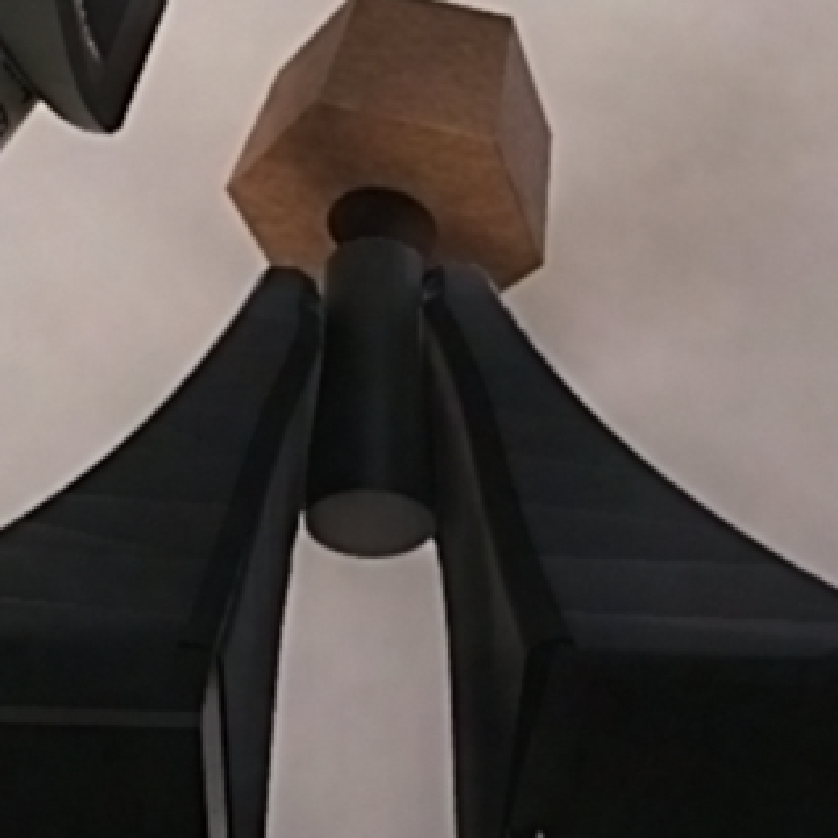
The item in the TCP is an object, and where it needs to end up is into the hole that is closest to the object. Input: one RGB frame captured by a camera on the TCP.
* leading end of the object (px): (375, 275)
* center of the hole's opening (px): (382, 229)
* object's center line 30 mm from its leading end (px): (371, 479)
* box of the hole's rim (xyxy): [327, 186, 437, 269]
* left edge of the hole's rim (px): (327, 215)
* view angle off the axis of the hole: 45°
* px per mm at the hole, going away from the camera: 4.8
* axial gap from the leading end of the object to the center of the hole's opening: 0.0143 m
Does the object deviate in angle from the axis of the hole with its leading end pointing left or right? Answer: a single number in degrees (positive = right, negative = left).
-9
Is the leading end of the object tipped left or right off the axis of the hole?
left
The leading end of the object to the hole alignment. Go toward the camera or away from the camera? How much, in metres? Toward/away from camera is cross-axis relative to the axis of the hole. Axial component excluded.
away, 0.0057 m
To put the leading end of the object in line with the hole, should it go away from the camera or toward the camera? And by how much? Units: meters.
away, 0.0057 m
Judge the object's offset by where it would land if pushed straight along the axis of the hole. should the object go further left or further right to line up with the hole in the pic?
further left
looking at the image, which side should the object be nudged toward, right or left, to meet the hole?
left
